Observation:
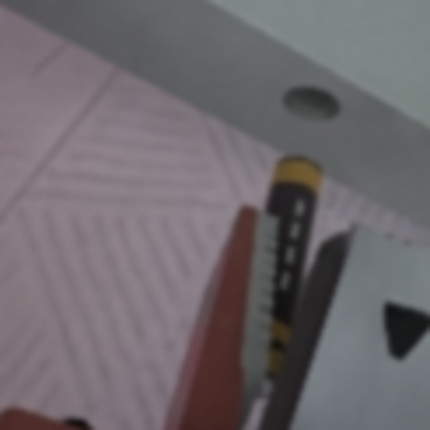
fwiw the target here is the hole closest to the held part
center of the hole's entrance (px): (311, 104)
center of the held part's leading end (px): (299, 170)
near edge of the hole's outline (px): (315, 87)
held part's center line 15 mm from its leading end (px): (285, 234)
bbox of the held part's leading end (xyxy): [274, 154, 323, 185]
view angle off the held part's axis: 55°
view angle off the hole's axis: 57°
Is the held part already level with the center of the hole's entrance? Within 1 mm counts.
no
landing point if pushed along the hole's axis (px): (316, 92)
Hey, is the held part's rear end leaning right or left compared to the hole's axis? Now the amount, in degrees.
0°
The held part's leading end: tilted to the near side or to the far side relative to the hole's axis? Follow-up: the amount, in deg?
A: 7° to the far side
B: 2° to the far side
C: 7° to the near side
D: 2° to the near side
A
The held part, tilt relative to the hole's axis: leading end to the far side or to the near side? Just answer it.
far side
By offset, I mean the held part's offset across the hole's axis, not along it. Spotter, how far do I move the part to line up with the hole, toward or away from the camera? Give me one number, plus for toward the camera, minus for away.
-5.0 mm
